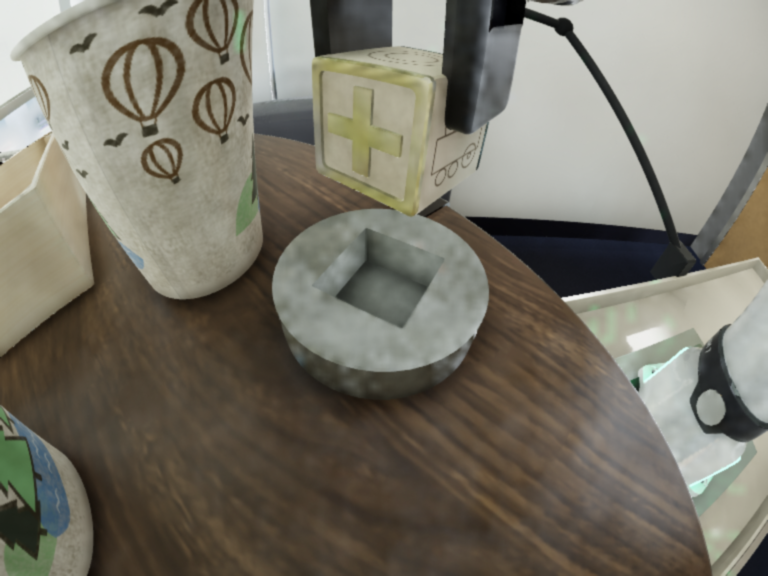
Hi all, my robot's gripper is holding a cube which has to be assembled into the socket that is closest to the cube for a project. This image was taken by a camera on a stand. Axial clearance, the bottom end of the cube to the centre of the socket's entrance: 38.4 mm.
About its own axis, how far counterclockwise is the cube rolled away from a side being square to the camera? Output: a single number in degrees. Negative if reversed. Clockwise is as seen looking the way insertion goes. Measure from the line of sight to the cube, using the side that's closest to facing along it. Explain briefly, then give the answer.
Across its bottom, its midline runs from (357, 152) to (450, 191)
Square to the camera, that would run from (343, 165) to (457, 176)
So it's rolled about 34° clockwise
=> -34
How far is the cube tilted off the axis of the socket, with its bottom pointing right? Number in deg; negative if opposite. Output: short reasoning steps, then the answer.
Bottom at (400, 169)
20 mm back along its center line: (408, 95)
If it were straight, that would be at (406, 95)
The difference has a component of 1.4 px right
At about 4.47 px/mm, that's 1.4 / 4.47 = 0.3 mm
Its back end leans asin(0.3 / 20) = 1° that way, so its bottom points left
=> -1
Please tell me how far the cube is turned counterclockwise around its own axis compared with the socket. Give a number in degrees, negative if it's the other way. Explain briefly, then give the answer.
Across its bottom, its midline runs from (357, 152) to (450, 191)
Matched to the socket, that would run from (351, 155) to (454, 187)
So it's rolled about 10° clockwise
=> -10
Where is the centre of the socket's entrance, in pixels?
(381, 271)
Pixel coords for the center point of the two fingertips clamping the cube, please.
(412, 98)
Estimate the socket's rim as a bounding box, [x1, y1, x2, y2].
[311, 227, 445, 329]
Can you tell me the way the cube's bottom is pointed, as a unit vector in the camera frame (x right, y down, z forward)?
[-0.06, 0.66, 0.75]
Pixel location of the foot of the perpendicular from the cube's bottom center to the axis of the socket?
(387, 167)
